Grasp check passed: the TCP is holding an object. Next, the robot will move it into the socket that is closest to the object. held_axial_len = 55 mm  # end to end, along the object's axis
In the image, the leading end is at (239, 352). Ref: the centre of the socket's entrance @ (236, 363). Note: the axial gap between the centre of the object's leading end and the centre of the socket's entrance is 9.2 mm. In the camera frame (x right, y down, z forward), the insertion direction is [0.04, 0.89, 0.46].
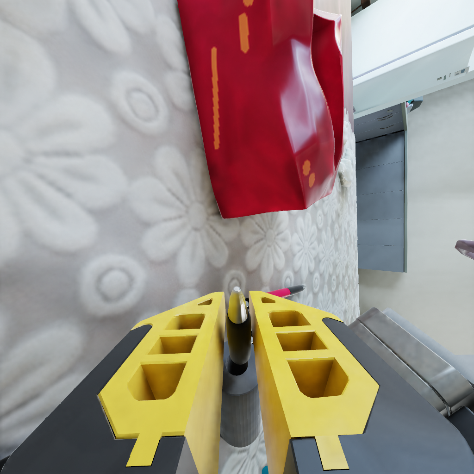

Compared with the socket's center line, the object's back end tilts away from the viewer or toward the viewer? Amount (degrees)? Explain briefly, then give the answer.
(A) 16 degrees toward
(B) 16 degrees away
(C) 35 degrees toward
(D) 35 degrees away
Leading end at (239, 352)
50 mm back along its center line: (236, 298)
If it were straight, that would be at (235, 269)
The difference has a component of 24.9 px toward the viewer
At about 1.85 px/mm, that's 24.9 / 1.85 = 13.5 mm
Its back end leans asin(13.5 / 50) = 16° that way, so its leading end points away from the viewer
Final answer: A
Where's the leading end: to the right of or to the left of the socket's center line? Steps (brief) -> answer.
Leading end at (239, 352), socket at (236, 363)
Gap along the axis ≈ 9.2 mm
Pushed straight in, it lands at (240, 363)
Its miss has a component of 3.8 px to the right
Scale that way ≈ 1.96 px/mm
Offset = 3.8 / 1.96 = 1.9 mm
Final answer: right
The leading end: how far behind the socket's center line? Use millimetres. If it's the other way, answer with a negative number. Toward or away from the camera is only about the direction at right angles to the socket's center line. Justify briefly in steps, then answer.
Leading end at (239, 352), socket at (236, 363)
Gap along the axis ≈ 9.2 mm
Pushed straight in, it lands at (240, 363)
Its miss has a component of 0.5 px toward the viewer
Scale that way ≈ 1.96 px/mm
Offset = 0.5 / 1.96 = 0.3 mm
Final answer: -0.3
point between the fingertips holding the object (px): (235, 300)
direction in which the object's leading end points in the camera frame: [0.03, 0.73, 0.68]
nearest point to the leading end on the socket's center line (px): (235, 352)
